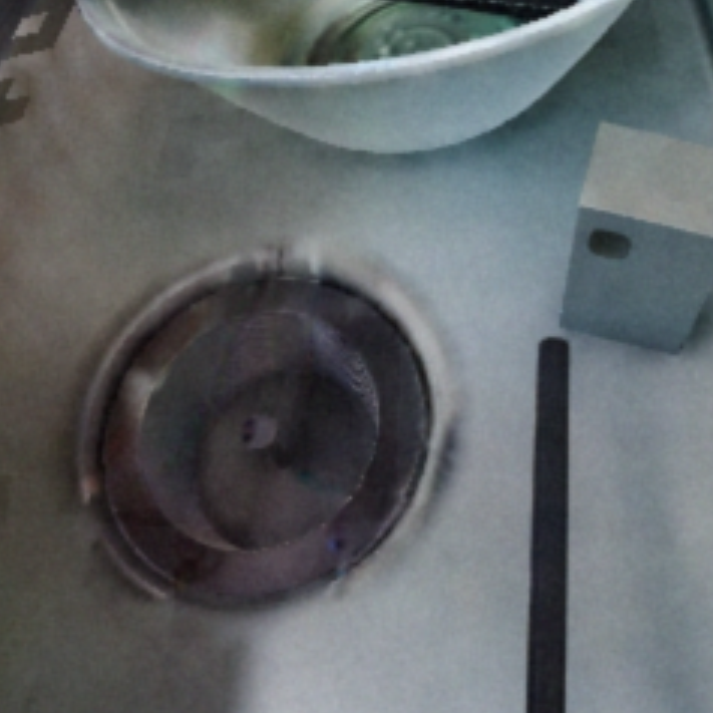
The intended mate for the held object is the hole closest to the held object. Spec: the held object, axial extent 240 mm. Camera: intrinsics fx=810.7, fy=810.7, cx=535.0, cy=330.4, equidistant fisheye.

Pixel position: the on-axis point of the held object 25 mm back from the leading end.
(552, 441)
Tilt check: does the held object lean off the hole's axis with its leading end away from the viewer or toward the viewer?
away
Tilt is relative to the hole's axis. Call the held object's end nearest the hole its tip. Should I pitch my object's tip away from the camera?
No.
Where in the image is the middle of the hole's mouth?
(609, 244)
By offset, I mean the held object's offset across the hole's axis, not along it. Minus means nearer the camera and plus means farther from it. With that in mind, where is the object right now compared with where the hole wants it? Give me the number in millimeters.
+4.8 mm
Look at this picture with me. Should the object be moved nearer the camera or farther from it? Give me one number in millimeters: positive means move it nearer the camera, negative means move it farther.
+4.8 mm
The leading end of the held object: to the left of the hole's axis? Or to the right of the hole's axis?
left
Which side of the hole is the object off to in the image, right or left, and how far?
Left, 7.2 mm
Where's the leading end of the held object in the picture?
(553, 345)
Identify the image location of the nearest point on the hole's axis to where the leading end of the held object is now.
(586, 343)
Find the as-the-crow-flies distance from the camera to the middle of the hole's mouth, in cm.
19.5 cm
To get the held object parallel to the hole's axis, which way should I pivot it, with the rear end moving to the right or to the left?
left
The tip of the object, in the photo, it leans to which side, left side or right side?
left
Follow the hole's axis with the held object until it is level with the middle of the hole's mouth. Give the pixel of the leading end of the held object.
(577, 248)
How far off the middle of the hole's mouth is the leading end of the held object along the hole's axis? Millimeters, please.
27.3 mm
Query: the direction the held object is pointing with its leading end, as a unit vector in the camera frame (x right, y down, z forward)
[0.02, -0.80, 0.60]
